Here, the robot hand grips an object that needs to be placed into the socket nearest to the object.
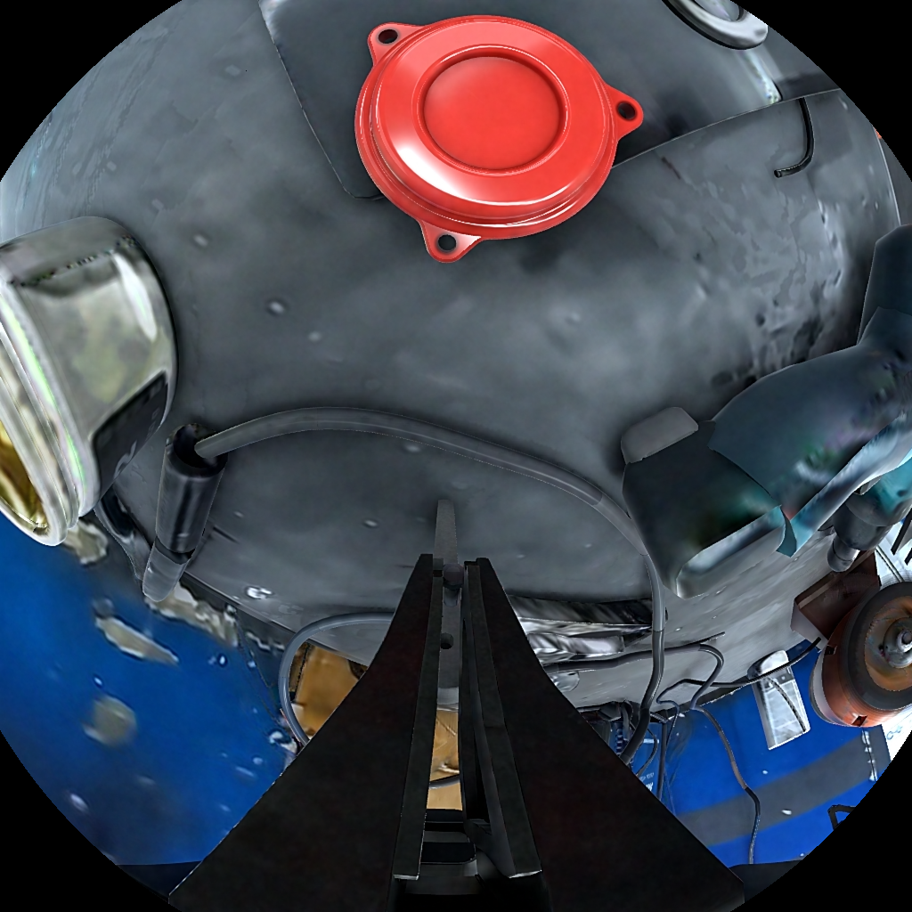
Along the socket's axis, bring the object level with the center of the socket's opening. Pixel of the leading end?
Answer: (447, 640)
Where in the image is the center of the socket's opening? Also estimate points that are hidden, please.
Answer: (445, 641)
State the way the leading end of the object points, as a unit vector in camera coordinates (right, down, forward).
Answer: [-0.04, 0.82, 0.57]
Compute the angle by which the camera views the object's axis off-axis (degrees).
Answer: 33
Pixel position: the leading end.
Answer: (451, 601)
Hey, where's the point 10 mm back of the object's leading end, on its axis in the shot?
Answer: (452, 579)
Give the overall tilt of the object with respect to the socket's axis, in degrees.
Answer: 3
